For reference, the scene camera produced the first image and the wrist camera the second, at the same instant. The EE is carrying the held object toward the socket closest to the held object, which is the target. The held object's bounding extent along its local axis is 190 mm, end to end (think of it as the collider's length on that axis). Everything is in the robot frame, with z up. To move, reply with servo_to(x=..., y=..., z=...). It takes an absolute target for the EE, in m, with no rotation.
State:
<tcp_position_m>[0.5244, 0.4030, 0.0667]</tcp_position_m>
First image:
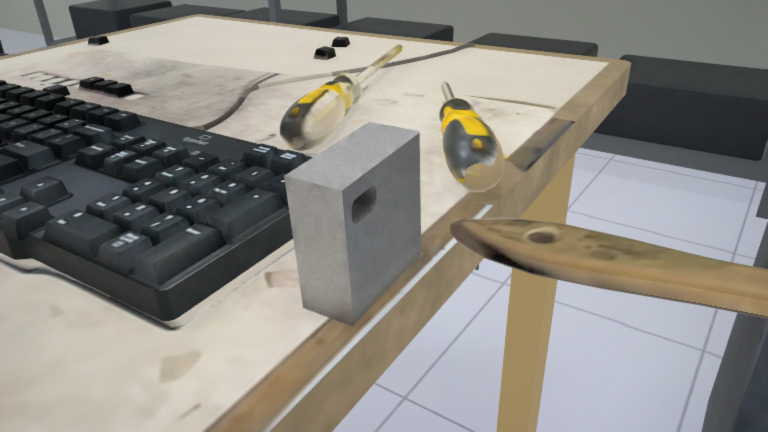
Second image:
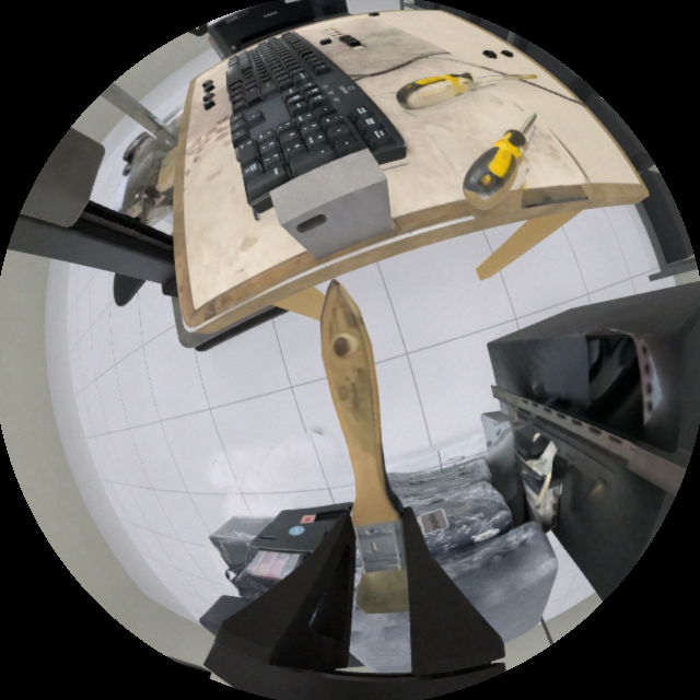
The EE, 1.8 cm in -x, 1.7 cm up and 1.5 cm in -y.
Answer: servo_to(x=0.5064, y=0.3880, z=0.0837)
